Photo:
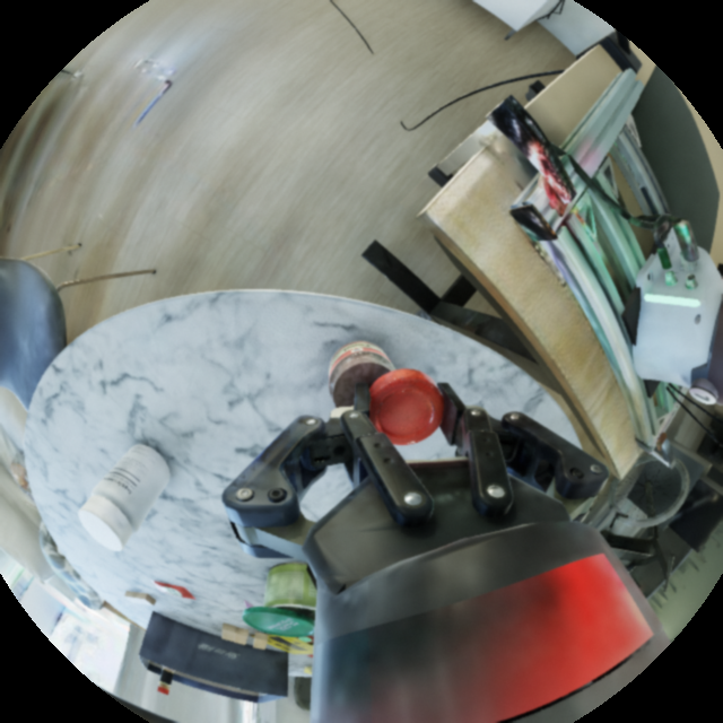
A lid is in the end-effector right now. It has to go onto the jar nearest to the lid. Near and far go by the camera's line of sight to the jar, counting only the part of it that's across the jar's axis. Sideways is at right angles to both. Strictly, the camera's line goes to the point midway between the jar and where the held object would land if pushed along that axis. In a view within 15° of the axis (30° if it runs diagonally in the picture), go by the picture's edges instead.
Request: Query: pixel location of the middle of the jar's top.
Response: [366, 395]
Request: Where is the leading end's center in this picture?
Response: [403, 403]
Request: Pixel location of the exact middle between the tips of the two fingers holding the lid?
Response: [400, 396]
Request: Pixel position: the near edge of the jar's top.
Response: [352, 365]
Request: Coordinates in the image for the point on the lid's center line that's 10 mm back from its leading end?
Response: [405, 412]
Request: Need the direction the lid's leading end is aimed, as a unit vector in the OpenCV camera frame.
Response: [0.00, -0.38, 0.92]
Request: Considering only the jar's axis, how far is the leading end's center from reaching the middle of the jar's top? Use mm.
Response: 7 mm
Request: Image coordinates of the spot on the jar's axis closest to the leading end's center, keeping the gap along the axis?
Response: [368, 400]
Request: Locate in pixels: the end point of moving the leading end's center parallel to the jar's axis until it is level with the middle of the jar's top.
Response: [400, 398]
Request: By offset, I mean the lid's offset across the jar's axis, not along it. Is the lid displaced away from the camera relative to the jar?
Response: Yes
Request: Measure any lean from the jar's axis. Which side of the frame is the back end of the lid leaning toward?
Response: Left
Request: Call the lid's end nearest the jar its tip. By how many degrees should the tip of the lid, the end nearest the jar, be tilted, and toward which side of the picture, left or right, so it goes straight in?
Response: 8° to the left
